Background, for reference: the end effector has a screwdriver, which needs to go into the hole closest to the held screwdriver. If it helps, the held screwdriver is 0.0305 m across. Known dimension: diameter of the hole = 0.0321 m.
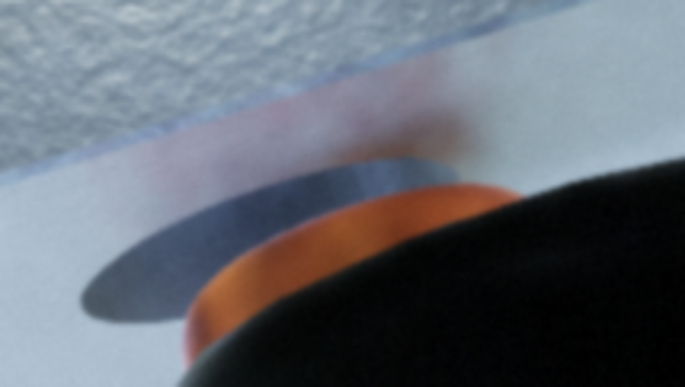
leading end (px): (349, 249)
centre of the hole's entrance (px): (269, 247)
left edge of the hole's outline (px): (85, 313)
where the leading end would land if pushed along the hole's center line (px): (334, 214)

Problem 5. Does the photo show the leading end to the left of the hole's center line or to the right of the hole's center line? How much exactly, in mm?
right, 5.8 mm

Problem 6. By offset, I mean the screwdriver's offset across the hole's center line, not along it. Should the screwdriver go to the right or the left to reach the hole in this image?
The left

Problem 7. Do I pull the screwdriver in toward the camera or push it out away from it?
Push it out away from the camera, 2.7 mm.

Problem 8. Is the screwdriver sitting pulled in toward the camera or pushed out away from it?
Pulled in toward the camera, 2.7 mm.
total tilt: 1 degree
